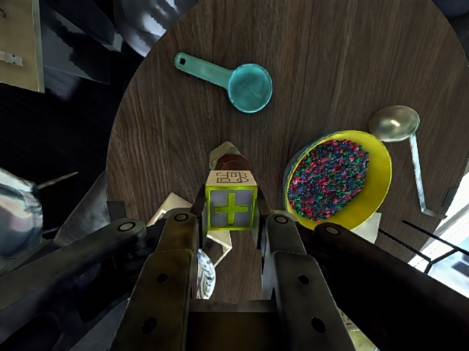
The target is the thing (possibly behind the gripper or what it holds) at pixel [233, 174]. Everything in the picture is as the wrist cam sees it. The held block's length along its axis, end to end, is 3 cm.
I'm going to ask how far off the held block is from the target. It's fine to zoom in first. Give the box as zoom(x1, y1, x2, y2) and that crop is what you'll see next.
zoom(170, 120, 270, 220)
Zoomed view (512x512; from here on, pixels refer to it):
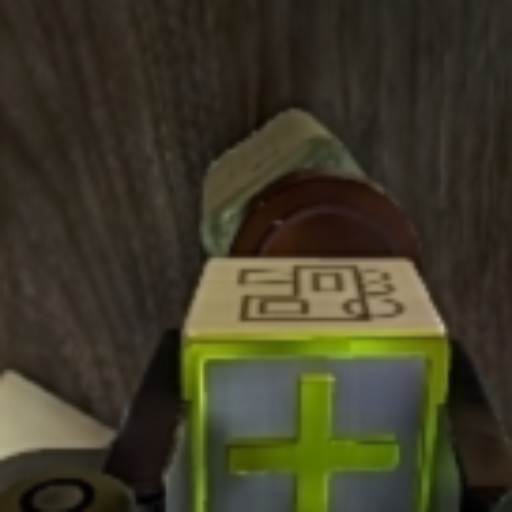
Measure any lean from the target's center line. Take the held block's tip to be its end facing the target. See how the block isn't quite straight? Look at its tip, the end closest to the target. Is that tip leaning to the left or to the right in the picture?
Right
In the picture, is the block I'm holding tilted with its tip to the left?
No
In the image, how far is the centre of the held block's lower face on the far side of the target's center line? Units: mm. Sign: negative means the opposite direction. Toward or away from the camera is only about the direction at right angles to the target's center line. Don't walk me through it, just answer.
-10.8
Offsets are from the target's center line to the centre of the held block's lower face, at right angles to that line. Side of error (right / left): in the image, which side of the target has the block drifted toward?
Left
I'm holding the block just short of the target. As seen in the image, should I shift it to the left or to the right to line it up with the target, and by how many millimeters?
To the right, 7.5 mm
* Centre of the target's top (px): (326, 278)
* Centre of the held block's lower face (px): (308, 353)
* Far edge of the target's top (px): (357, 365)
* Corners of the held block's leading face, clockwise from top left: (206, 255), (413, 258), (402, 442), (210, 442)
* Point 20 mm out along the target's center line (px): (339, 308)
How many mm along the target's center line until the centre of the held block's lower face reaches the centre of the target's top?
Unclear from this far: roughly 50 to 69 mm. A closer look would help.
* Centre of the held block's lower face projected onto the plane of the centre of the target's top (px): (277, 246)
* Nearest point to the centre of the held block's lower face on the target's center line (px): (379, 397)
